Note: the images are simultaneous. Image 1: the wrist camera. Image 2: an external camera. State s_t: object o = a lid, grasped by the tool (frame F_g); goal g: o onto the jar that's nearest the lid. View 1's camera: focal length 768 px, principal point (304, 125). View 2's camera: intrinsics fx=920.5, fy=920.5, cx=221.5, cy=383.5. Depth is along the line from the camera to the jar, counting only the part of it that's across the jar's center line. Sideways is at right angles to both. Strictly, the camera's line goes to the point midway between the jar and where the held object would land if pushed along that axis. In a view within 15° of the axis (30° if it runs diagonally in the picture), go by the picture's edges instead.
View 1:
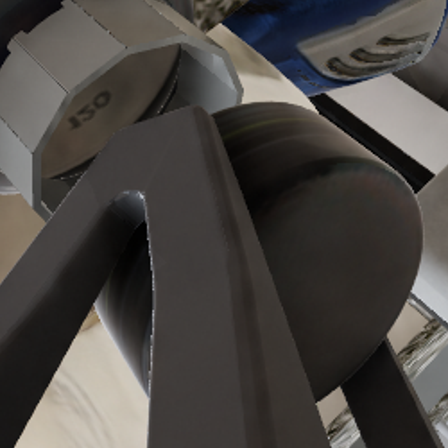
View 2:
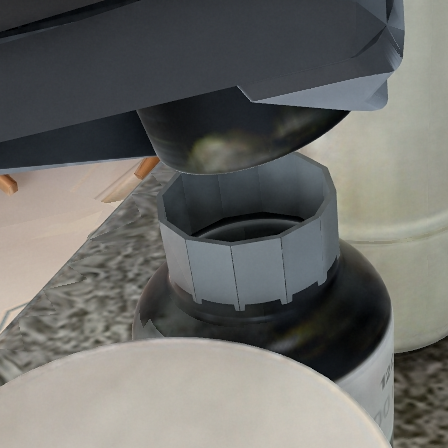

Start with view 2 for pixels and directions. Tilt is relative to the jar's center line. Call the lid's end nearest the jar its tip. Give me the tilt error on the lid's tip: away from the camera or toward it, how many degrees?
Toward the camera, 2°
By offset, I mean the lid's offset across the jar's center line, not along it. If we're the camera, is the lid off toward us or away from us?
toward us
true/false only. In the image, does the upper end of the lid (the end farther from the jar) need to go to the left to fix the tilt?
false
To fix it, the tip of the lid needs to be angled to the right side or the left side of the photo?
It needs to be angled to the left side.
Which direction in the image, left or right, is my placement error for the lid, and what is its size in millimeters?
Right, 5.4 mm
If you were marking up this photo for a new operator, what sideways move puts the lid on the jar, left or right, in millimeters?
Left, 5.4 mm
